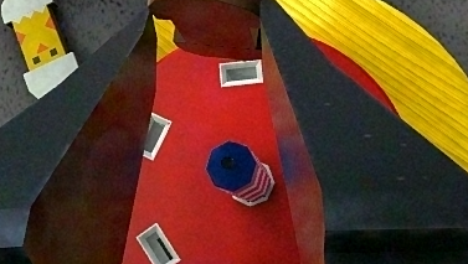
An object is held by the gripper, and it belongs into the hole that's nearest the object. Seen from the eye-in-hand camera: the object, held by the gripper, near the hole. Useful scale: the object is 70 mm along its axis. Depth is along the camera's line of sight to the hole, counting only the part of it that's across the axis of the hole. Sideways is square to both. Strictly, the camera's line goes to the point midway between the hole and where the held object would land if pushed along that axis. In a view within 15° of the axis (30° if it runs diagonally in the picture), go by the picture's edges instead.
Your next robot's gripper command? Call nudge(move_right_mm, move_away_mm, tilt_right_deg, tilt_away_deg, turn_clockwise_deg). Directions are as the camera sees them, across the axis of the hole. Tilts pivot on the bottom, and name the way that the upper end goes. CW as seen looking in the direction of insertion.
nudge(0.0, -0.4, 0, 2, -12)

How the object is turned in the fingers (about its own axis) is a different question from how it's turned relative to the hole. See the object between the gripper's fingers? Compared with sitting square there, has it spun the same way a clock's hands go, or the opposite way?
It has spun the same way as a clock's hands, by 10.4°.

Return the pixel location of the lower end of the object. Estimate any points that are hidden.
(234, 58)

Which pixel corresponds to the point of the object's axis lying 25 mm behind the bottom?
(224, 36)

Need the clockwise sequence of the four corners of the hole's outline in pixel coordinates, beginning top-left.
(222, 66), (257, 62), (259, 79), (224, 83)

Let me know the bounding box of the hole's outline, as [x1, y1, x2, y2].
[222, 62, 259, 83]

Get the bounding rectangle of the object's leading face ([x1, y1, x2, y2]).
[221, 54, 247, 62]

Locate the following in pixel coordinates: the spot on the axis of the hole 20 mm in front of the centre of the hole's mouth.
(233, 57)

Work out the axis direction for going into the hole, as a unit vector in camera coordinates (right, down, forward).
[0.13, 0.25, 0.96]

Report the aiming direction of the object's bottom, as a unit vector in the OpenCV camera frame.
[0.11, 0.22, 0.97]

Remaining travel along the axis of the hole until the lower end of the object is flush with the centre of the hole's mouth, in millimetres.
17.6 mm

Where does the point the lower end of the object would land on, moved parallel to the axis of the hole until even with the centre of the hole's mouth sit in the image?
(240, 72)

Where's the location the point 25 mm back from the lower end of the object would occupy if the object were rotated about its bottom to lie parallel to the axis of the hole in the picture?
(223, 34)
